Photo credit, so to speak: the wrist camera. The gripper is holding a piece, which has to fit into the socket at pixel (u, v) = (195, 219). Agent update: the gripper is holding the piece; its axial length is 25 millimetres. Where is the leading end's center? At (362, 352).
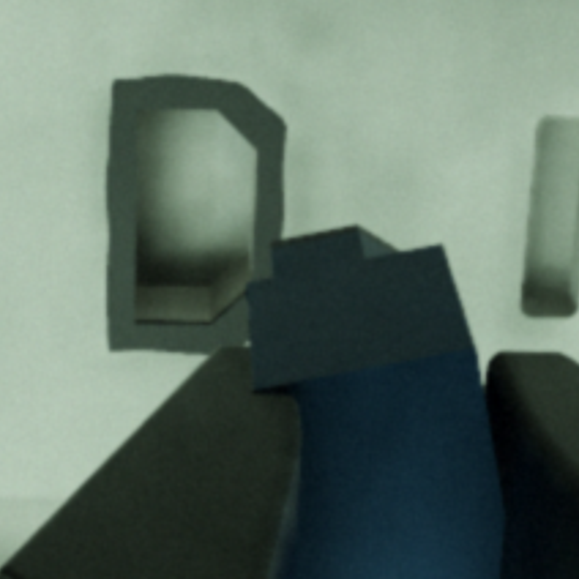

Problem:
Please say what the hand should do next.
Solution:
Shift the piece 10.5 mm left. Then guide it straight in.
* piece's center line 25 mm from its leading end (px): (397, 543)
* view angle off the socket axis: 19°
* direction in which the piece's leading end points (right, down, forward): [0.03, -0.39, 0.92]
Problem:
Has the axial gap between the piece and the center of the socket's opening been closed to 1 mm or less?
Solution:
no
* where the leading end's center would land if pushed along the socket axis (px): (325, 195)
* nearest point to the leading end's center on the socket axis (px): (202, 381)
